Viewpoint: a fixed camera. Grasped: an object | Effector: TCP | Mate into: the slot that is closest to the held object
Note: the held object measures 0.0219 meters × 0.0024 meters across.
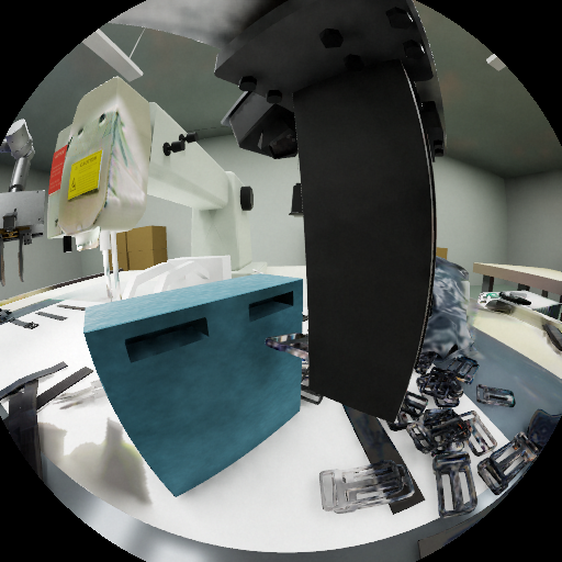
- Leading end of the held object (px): [281, 337]
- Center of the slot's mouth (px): [273, 305]
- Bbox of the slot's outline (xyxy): [248, 290, 293, 322]
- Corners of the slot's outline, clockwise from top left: [248, 304], [293, 290], [293, 305], [249, 322]
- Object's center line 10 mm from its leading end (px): [302, 344]
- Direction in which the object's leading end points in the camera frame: [-0.76, -0.11, 0.64]
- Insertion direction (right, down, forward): [-0.76, -0.11, 0.64]
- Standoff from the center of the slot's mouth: 6 mm
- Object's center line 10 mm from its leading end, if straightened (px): [302, 344]
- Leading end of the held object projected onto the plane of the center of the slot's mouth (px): [270, 333]
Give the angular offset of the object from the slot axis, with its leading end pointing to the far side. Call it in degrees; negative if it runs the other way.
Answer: 0
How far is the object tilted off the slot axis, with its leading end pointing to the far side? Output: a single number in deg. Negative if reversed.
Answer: 0
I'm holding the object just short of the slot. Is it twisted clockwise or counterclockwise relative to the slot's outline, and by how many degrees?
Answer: Clockwise, 14 degrees.
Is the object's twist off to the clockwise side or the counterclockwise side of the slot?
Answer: clockwise
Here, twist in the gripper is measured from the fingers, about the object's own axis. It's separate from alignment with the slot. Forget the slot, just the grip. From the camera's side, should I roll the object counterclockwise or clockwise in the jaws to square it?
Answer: counterclockwise
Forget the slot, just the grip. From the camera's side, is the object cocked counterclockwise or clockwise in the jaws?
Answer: clockwise
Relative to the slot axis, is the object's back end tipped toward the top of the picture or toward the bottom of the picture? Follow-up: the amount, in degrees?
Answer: 0°
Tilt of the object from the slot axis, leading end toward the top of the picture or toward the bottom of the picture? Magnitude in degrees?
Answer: 0°
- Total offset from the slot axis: 12 mm
